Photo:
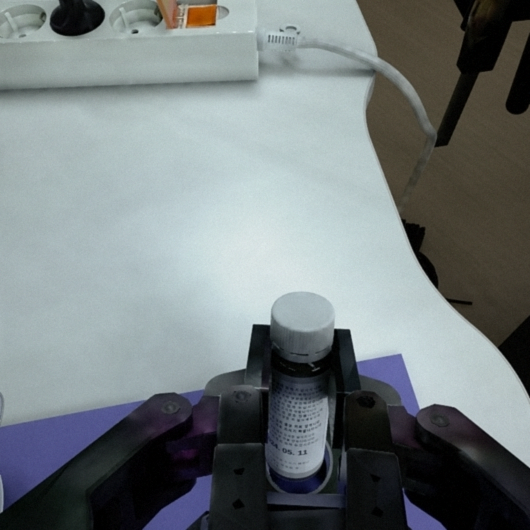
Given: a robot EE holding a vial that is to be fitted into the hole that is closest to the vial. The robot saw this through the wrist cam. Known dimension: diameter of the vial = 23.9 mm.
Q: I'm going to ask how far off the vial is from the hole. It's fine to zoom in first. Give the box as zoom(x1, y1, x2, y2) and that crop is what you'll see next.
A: zoom(80, 210, 400, 530)
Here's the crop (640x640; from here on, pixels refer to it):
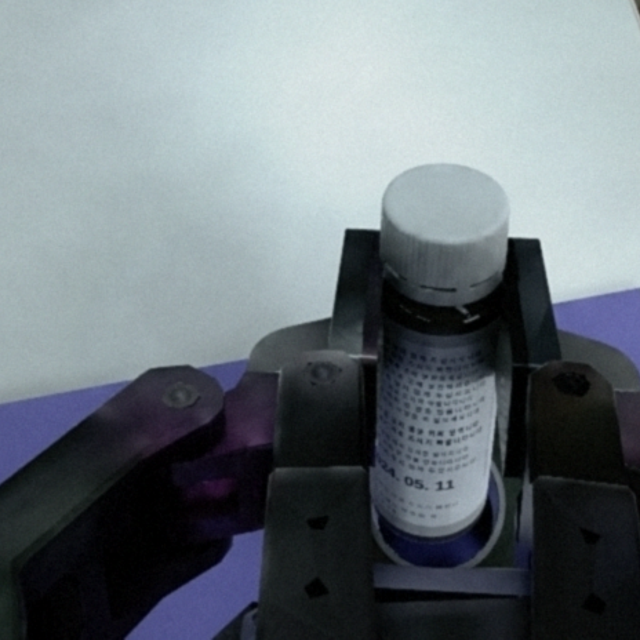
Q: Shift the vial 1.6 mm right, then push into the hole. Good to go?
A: Not yet. Tilt the vial's back end 3° left and 26° down in the image, pivoting on its lower end. Then make that move, and guide it straight in.
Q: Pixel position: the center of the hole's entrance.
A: (435, 499)
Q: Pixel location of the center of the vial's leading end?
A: (427, 495)
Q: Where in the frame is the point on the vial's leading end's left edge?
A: (370, 494)
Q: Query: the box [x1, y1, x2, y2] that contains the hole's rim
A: [372, 436, 497, 568]
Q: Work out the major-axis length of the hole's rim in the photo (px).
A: 133 px
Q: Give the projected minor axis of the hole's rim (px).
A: 125 px
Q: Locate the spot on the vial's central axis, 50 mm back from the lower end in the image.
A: (438, 322)
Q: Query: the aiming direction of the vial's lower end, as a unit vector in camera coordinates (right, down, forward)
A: [-0.01, 0.83, 0.56]
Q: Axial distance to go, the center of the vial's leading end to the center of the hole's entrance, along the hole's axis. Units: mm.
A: Hard to tell from nearly end-on: about 0 to 13 mm. A look from the side would help.
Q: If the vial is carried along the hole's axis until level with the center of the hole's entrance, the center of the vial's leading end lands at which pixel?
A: (427, 502)
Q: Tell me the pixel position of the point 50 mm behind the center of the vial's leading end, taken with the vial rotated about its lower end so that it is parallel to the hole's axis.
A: (430, 441)
